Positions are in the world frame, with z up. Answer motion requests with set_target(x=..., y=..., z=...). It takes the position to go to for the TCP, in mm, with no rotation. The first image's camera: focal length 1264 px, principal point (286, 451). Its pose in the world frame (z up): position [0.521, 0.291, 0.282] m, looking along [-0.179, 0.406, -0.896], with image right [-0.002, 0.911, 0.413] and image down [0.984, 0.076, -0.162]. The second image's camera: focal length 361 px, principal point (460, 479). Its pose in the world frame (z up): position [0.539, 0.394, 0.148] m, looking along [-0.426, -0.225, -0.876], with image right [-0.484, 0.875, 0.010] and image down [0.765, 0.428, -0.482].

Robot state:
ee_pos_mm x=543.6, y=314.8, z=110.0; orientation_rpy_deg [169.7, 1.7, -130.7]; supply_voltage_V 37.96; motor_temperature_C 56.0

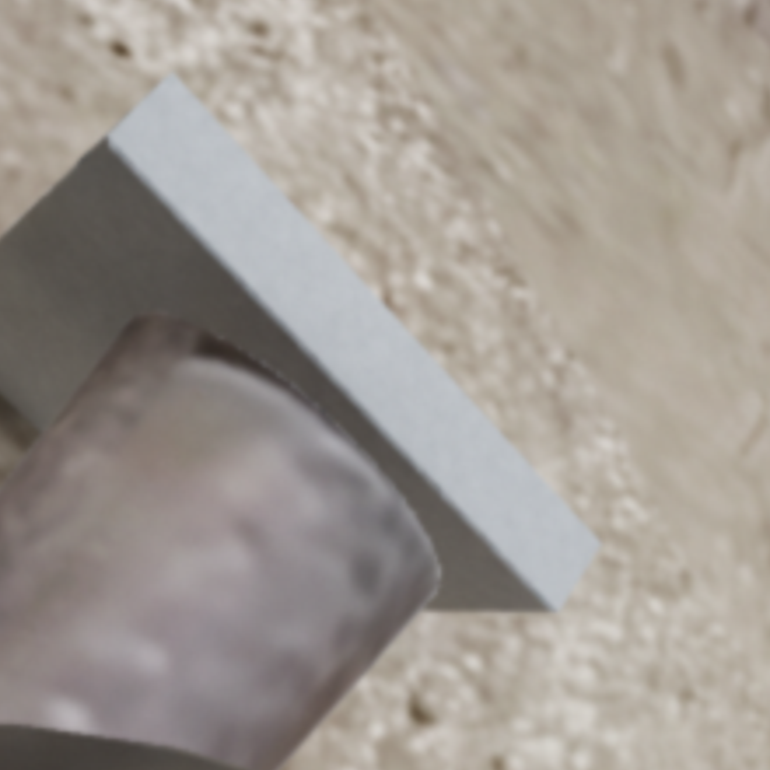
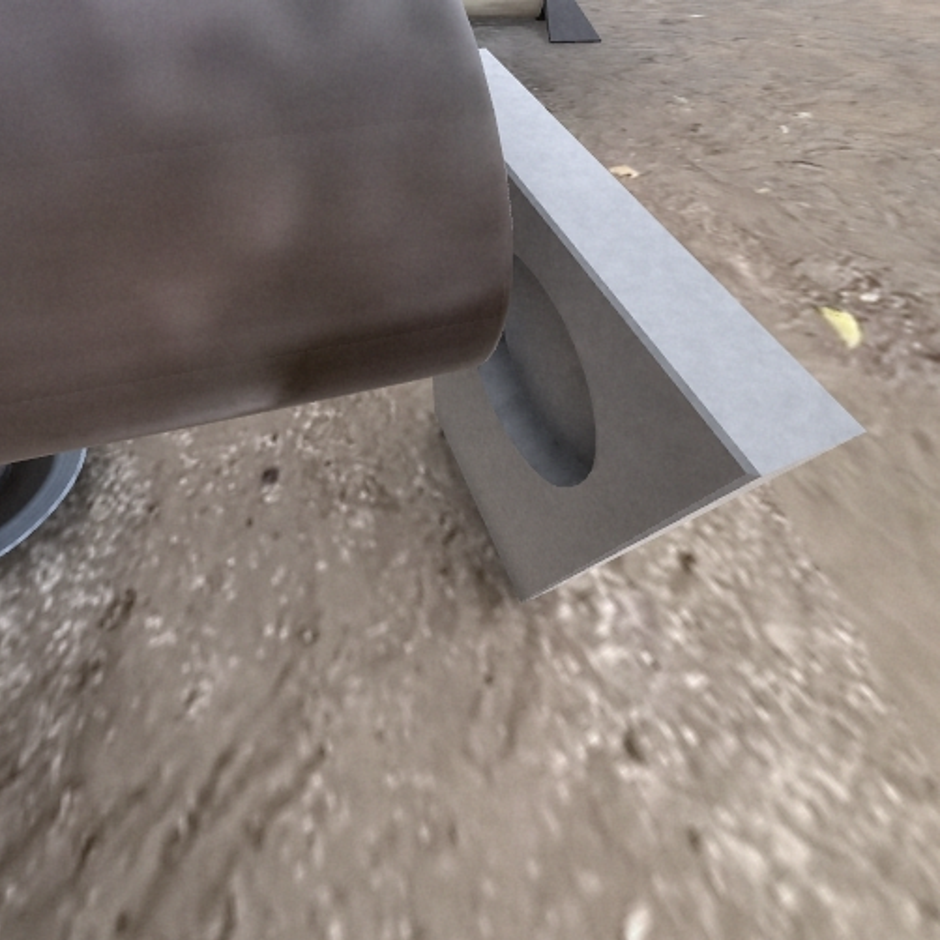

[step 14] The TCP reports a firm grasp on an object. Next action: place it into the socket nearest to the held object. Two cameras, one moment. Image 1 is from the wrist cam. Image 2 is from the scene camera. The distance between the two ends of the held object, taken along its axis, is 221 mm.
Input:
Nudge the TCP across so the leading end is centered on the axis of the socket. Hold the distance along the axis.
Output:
set_target(x=548.2, y=320.5, z=77.1)
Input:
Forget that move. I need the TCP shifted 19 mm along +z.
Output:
set_target(x=543.6, y=314.8, z=129.0)
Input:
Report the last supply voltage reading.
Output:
37.96 V
